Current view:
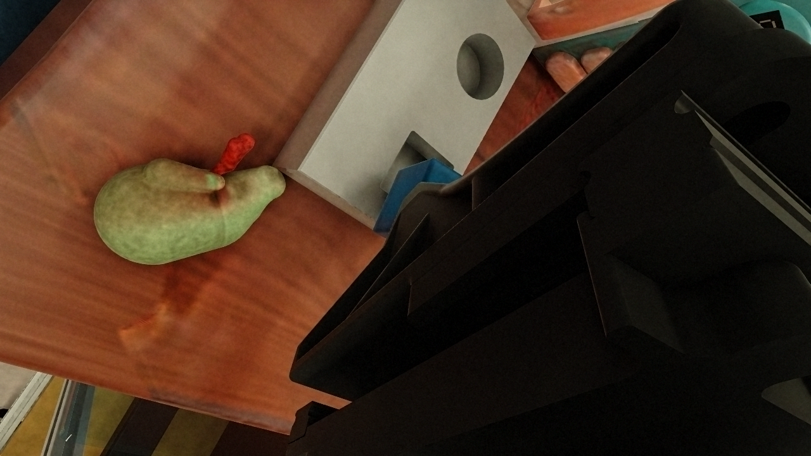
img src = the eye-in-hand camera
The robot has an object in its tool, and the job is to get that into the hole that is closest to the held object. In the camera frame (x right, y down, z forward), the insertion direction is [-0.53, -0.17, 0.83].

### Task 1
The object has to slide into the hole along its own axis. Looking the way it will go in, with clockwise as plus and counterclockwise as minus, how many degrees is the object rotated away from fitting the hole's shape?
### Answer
-4°
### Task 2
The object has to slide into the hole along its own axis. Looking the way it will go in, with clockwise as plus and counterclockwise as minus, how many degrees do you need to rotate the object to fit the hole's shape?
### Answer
+4°
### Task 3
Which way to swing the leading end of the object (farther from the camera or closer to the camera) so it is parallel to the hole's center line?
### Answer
Closer
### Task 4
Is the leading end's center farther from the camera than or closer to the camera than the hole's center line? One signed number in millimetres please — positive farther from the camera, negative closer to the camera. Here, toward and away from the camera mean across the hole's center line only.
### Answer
-7.6
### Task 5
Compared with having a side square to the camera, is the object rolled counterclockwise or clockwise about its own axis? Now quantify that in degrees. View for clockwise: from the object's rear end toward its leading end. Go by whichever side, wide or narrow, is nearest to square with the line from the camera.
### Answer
32° clockwise
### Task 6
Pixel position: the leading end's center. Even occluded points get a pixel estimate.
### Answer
(413, 215)
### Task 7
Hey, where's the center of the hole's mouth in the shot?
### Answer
(418, 176)
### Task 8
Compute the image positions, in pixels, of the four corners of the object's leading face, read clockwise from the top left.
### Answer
(398, 168), (451, 200), (427, 260), (370, 231)
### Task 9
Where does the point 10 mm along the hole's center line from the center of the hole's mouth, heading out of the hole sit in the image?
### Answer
(430, 177)
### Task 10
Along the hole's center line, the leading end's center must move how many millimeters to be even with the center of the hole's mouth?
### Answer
12.9 mm
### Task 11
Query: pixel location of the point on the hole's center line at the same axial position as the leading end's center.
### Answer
(434, 178)
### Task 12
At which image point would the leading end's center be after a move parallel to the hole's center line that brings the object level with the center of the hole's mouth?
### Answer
(398, 211)
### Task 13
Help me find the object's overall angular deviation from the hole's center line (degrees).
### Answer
13
